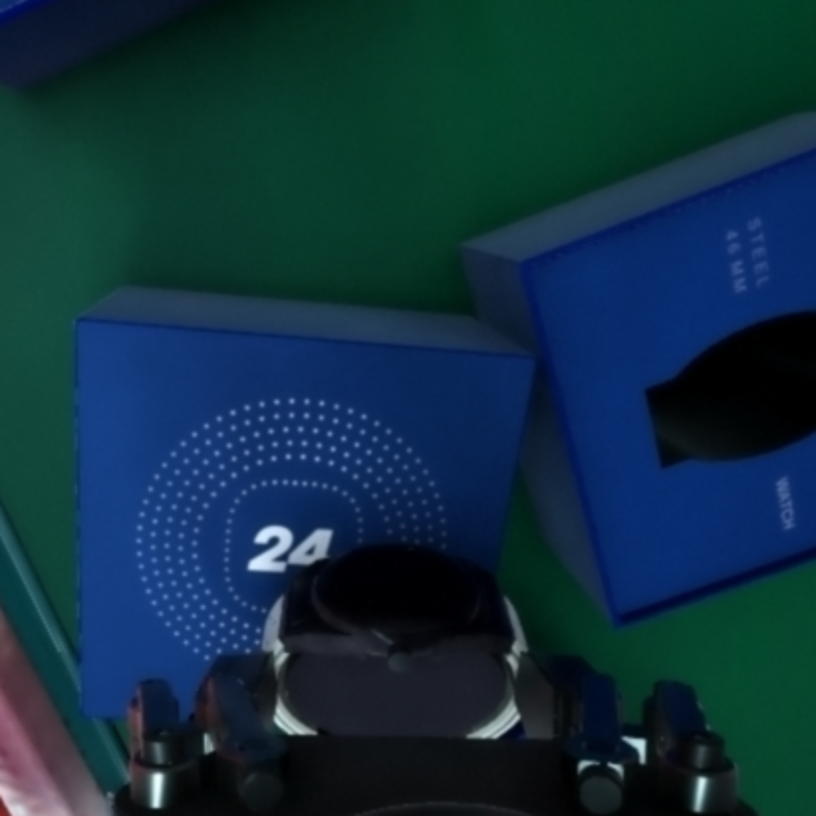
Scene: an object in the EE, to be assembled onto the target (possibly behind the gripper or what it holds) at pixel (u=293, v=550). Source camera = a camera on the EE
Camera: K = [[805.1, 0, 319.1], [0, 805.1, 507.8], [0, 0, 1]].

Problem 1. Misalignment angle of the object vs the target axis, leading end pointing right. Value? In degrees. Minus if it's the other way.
+7
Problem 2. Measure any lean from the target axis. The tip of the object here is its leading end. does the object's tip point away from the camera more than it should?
no
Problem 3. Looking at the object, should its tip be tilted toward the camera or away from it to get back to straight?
away
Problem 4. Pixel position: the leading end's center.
[391, 551]
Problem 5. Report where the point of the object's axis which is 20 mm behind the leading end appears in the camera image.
[394, 591]
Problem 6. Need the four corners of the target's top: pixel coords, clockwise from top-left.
[72, 316], [540, 355], [467, 733], [79, 719]
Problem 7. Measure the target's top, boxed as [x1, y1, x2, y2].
[72, 316, 540, 733]
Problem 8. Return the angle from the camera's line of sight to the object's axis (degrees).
32
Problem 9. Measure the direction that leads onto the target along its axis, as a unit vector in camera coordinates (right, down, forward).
[-0.06, -0.37, 0.93]
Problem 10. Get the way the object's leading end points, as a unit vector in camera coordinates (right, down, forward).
[0.03, -0.48, 0.88]
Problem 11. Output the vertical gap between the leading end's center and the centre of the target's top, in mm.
9
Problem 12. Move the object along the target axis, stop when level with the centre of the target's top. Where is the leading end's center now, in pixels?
[387, 538]
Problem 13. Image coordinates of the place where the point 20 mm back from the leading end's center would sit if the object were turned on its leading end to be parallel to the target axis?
[402, 583]
